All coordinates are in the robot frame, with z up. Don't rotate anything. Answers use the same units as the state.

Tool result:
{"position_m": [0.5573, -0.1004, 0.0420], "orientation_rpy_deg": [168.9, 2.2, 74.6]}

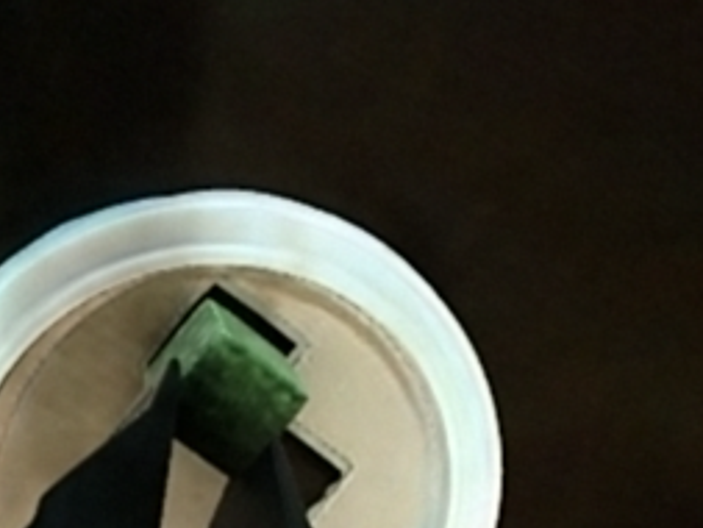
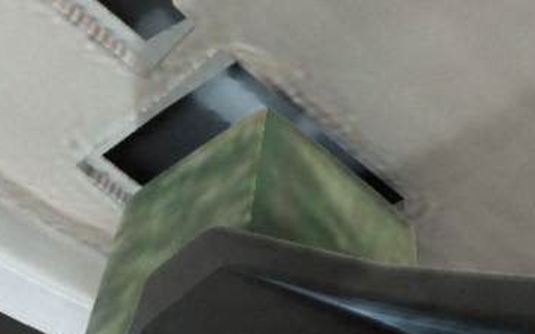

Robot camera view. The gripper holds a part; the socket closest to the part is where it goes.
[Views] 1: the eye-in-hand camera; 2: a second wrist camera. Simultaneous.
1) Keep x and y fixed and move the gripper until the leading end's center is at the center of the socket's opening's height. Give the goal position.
[0.5573, -0.1004, 0.0379]

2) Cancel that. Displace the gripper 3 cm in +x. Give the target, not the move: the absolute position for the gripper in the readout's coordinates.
[0.5873, -0.1004, 0.0420]
